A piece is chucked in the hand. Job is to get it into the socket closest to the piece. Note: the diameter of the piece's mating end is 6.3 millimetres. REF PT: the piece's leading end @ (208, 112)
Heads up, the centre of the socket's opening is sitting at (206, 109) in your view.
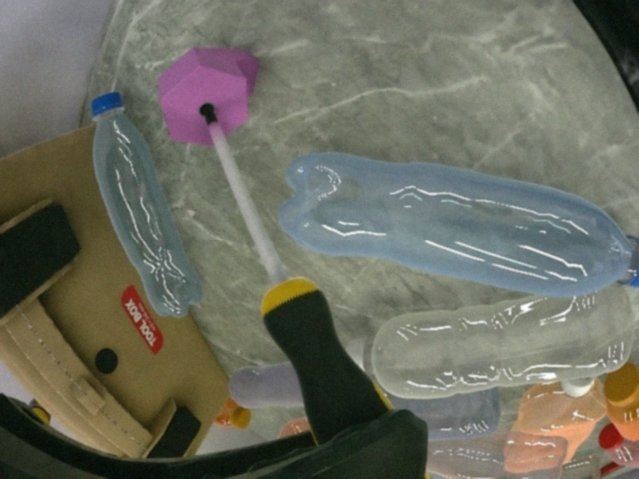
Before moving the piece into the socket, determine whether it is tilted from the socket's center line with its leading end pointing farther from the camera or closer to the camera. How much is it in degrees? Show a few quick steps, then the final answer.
If it were straight, the piece would be seen about 32° from end-on
It's seen about 38° from end-on
Its back end leans 38 - 32 = 6° farther from the camera, so its leading end points closer to the camera
So: closer, 6 degrees
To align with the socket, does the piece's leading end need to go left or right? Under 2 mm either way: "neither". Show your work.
Leading end at (208, 112), socket at (206, 109)
Gap along the axis ≈ 0.1 mm
Pushed straight in, it lands at (208, 112)
Its miss has a component of 0.8 px right
Scale that way ≈ 1.98 px/mm
Offset = 0.8 / 1.98 = 0.4 mm
So: neither
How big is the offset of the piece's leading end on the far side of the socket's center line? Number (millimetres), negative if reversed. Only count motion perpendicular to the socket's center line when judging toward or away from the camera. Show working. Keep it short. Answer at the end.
Leading end at (208, 112), socket at (206, 109)
Gap along the axis ≈ 0.1 mm
Pushed straight in, it lands at (208, 112)
Its miss has a component of 3.1 px farther from the camera
Scale that way ≈ 1.61 px/mm
Offset = 3.1 / 1.61 = 1.9 mm
So: 1.9
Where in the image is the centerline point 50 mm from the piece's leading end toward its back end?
(236, 182)
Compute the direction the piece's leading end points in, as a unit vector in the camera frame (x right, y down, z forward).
[-0.45, -0.82, 0.35]
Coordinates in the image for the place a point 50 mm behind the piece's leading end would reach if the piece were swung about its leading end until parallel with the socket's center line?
(232, 175)
